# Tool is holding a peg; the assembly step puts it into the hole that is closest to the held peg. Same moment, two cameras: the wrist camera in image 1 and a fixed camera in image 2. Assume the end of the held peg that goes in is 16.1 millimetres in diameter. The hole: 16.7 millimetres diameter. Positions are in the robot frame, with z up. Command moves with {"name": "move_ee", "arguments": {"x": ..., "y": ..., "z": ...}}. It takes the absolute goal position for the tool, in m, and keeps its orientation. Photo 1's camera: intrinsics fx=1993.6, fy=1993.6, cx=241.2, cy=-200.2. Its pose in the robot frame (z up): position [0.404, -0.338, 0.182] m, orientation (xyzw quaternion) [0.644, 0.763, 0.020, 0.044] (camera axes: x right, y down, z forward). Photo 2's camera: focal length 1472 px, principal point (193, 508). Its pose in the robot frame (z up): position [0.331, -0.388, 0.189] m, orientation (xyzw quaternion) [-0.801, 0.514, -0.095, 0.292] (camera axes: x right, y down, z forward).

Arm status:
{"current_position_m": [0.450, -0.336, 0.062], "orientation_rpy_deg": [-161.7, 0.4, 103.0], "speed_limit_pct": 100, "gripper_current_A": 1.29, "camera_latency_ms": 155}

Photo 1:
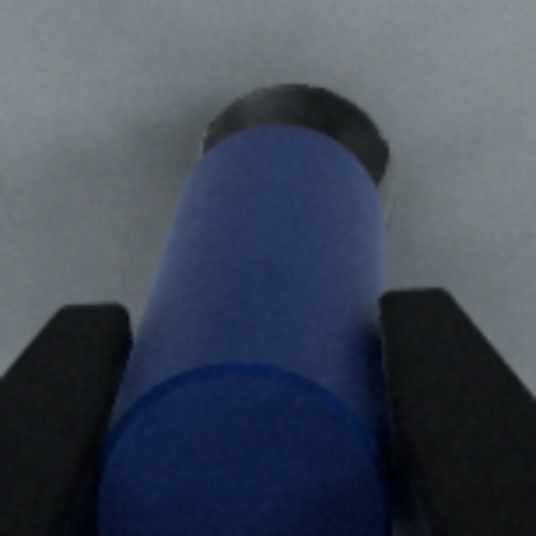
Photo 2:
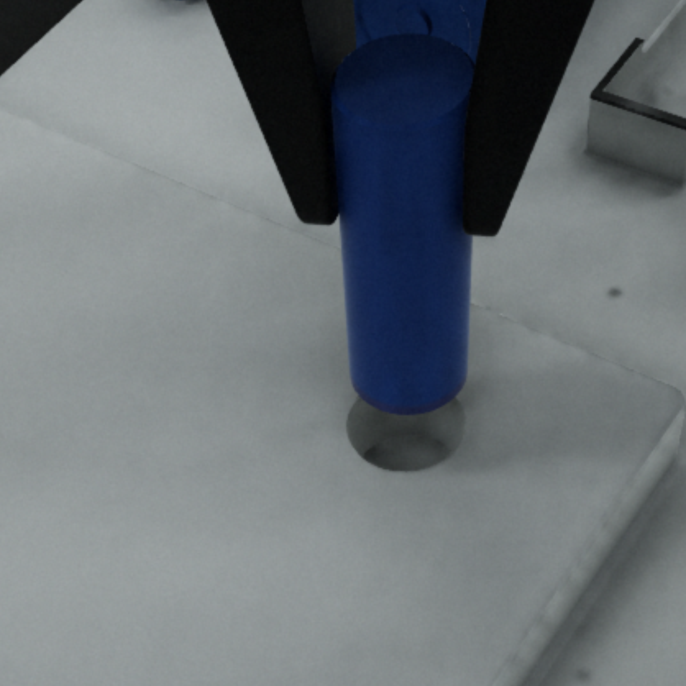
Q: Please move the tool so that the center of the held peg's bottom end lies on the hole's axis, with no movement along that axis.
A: {"name": "move_ee", "arguments": {"x": 0.450, "y": -0.335, "z": 0.062}}
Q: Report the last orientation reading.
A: [-161.7, 0.4, 103.0]
